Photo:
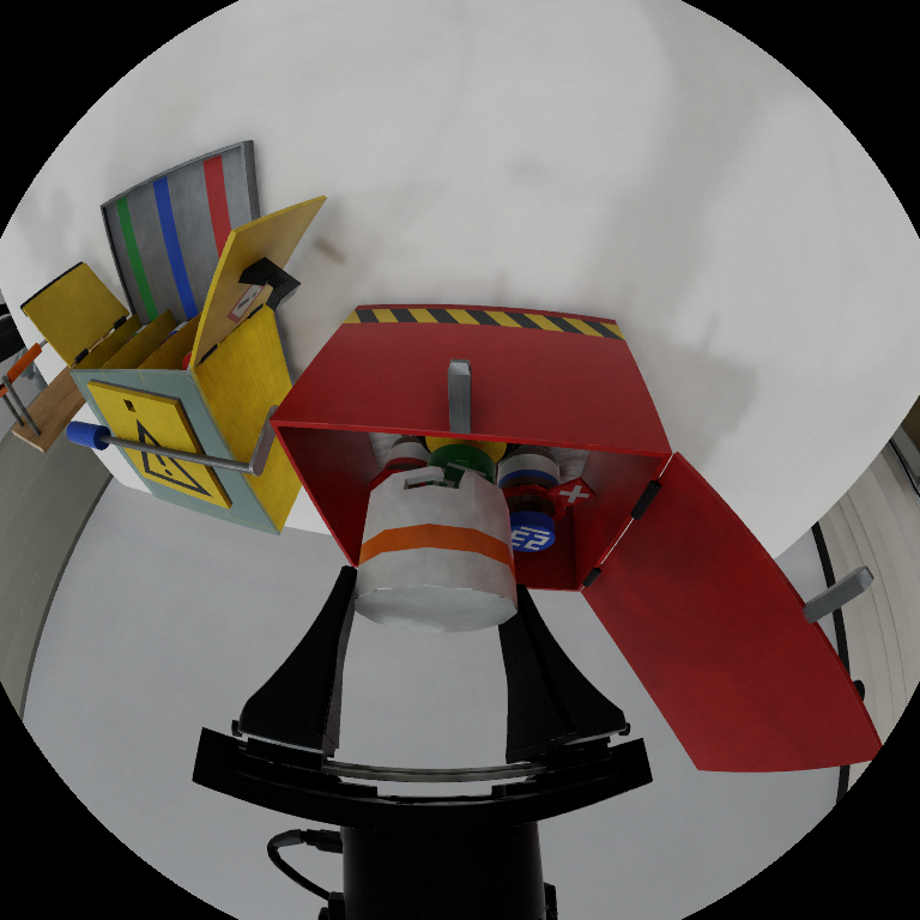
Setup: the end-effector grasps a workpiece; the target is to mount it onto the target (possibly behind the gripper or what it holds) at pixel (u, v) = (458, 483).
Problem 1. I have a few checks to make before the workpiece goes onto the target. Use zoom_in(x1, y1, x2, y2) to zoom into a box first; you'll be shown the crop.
zoom_in(300, 410, 570, 680)
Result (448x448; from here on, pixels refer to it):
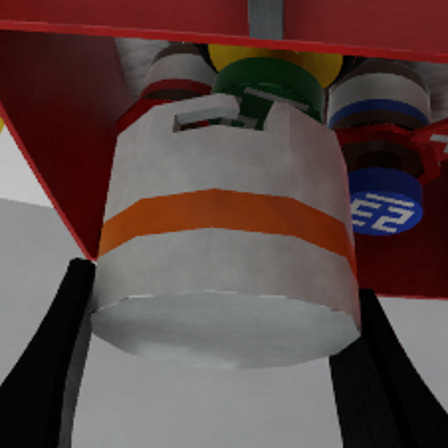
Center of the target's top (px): (263, 122)
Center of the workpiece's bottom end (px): (229, 168)
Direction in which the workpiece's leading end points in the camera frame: [-0.01, -0.75, 0.66]
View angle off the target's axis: 52.8°
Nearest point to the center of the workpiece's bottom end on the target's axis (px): (256, 163)
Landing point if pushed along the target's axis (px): (237, 128)
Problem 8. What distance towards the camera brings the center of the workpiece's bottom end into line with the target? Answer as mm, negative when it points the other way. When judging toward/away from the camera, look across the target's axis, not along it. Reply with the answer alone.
+5.0
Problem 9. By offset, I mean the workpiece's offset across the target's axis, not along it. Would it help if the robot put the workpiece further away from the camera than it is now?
No
